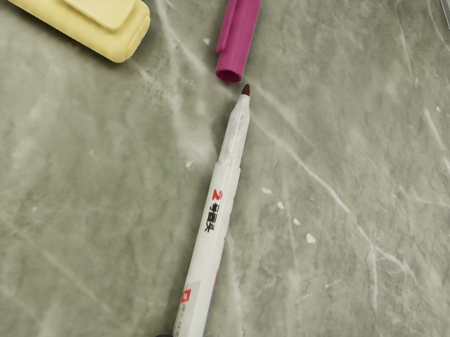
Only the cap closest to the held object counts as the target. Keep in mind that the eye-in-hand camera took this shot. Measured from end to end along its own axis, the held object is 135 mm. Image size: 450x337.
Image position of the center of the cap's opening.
(228, 76)
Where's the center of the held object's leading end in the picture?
(247, 84)
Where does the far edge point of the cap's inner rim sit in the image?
(227, 81)
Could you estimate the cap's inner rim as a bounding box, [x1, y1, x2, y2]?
[217, 69, 239, 82]
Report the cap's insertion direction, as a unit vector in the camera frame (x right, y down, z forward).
[0.23, -0.96, 0.17]
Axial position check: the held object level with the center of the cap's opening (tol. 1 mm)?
yes
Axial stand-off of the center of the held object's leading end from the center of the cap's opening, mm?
0 mm
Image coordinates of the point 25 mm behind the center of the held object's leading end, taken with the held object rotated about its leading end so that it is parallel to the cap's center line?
(234, 142)
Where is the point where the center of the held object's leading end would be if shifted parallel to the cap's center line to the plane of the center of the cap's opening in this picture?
(248, 83)
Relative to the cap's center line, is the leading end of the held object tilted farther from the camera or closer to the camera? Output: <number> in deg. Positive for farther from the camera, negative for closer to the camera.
1
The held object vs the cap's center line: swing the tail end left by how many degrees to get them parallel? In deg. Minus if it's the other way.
0
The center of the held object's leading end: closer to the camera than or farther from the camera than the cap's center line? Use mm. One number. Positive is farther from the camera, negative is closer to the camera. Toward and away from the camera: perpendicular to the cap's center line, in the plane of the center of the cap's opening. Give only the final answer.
2
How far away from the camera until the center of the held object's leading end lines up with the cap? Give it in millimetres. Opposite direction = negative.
-2
